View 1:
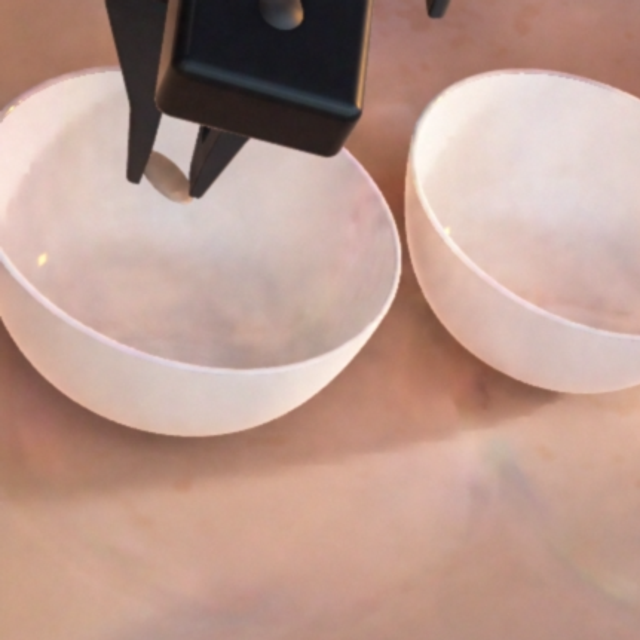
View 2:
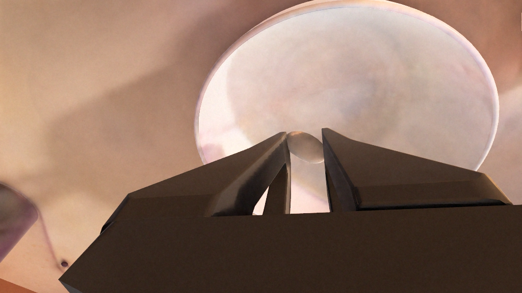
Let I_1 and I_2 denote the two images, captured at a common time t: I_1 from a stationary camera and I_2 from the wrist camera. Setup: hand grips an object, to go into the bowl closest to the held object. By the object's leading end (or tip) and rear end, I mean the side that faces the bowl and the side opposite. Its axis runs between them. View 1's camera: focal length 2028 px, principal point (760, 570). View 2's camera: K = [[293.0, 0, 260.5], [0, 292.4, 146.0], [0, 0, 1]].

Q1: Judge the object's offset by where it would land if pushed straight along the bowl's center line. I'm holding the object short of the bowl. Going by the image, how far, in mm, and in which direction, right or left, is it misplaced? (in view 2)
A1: 10.2 mm, left
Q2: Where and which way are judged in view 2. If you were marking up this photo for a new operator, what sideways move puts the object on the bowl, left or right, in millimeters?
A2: Right, 10.2 mm
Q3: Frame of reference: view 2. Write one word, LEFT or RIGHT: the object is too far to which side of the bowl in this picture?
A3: LEFT
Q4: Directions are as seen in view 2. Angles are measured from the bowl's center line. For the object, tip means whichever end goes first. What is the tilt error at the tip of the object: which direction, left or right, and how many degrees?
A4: Left, 6.6°
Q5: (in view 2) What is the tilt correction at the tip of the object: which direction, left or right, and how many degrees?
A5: Right, 6.6°
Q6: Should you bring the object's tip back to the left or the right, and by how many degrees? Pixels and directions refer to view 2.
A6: The right, 6.6°
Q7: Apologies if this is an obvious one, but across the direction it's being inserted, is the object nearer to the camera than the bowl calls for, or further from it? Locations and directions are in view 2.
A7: nearer
